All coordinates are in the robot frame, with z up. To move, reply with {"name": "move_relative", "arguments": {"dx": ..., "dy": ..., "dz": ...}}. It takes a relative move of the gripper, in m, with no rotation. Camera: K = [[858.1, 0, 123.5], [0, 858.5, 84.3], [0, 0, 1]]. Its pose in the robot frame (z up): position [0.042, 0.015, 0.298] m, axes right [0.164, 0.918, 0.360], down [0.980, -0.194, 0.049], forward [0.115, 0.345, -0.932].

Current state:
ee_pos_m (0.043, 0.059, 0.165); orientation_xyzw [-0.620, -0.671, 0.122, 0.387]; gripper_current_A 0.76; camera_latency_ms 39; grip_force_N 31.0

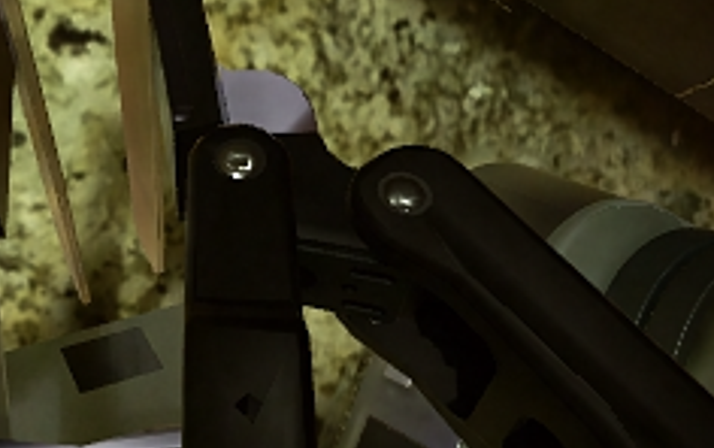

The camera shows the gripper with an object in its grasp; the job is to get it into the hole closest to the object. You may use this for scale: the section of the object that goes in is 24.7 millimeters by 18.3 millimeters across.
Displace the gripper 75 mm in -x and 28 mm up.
{"name": "move_relative", "arguments": {"dx": -0.075, "dy": 0.000, "dz": 0.028}}
